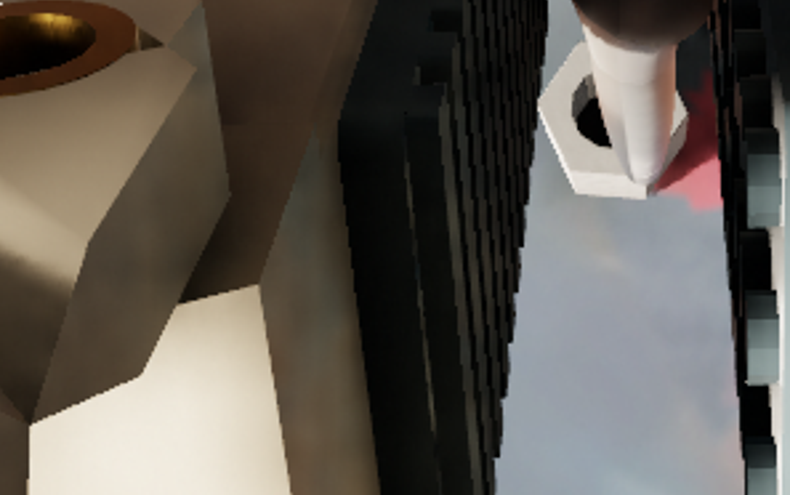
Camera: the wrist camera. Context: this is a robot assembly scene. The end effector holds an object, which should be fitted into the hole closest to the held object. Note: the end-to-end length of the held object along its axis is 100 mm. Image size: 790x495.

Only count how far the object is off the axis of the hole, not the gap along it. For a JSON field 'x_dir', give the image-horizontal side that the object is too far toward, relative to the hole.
right
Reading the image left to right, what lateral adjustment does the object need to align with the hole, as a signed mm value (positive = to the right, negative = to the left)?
-3.4 mm
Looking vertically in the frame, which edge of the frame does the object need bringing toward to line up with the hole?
The top edge
